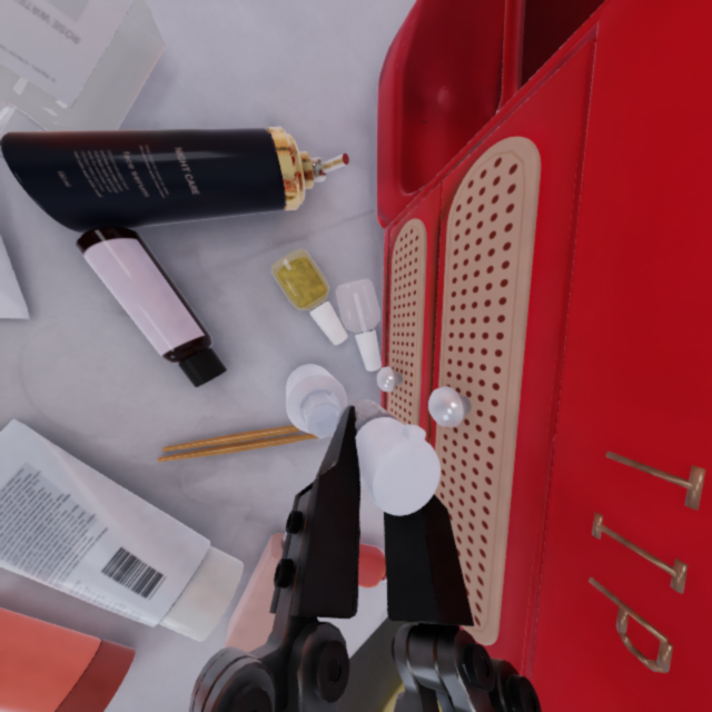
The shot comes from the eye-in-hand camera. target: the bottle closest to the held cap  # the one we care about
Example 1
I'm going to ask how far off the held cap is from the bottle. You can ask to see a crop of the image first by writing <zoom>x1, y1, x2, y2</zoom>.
<zoom>260, 340, 440, 520</zoom>
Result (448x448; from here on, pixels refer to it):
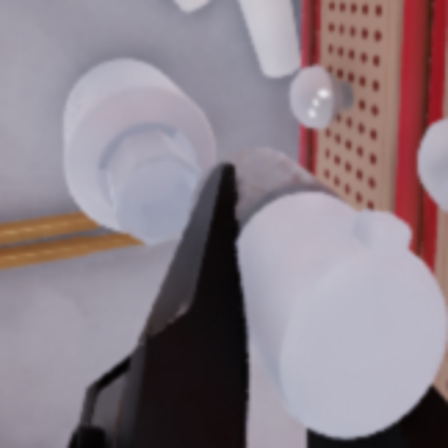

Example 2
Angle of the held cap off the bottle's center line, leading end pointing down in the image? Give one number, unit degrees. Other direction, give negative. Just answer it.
1

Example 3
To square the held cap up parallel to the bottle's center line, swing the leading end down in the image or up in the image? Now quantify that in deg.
Up, 1°

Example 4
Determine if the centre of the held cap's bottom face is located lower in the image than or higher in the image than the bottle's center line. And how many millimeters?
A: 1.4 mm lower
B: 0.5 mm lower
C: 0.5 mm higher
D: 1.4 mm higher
D

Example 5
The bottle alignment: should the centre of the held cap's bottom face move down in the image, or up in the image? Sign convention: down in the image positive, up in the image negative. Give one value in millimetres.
1.4

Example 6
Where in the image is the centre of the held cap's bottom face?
[249, 208]

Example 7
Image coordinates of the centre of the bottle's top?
[161, 199]

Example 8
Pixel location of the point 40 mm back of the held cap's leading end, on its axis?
[350, 325]

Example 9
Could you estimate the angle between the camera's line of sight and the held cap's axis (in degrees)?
28°

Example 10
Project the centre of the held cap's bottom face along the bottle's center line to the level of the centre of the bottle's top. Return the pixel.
[230, 184]
